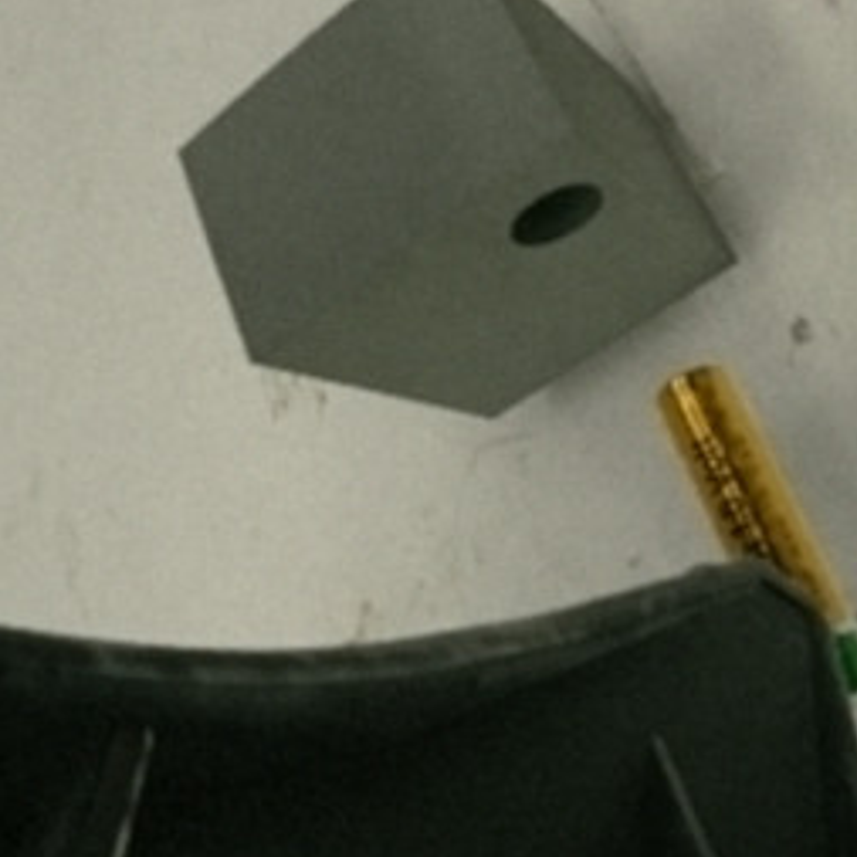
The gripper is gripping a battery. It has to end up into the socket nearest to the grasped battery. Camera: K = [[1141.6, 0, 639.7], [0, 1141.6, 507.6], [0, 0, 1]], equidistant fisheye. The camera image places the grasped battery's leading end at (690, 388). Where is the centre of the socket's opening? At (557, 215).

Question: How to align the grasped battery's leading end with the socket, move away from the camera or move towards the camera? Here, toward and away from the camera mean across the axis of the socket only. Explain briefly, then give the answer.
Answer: Leading end at (690, 388), socket at (557, 215)
Gap along the axis ≈ 27.6 mm
Pushed straight in, it lands at (595, 208)
Its miss has a component of 11.7 px away from the camera
Scale that way ≈ 3.56 px/mm
Offset = 11.7 / 3.56 = 3.3 mm
Answer: Towards
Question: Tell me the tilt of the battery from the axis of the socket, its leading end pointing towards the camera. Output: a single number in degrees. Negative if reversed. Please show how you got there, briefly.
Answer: If it were straight, the battery would be seen about 73° from end-on
It's seen about 63° from end-on
Its rear end leans 73 - 63 = 10° towards the camera, so its leading end points away from the camera
Answer: -10
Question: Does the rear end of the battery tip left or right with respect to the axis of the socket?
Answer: Left
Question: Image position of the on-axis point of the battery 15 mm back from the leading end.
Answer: (741, 491)
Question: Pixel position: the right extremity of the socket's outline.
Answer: (602, 192)
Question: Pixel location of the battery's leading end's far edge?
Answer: (698, 404)
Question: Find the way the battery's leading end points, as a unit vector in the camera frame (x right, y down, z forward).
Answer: [-0.37, -0.85, 0.38]
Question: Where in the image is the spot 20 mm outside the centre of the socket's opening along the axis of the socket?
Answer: (624, 345)
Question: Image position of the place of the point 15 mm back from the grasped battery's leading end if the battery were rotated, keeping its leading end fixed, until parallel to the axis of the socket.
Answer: (746, 495)
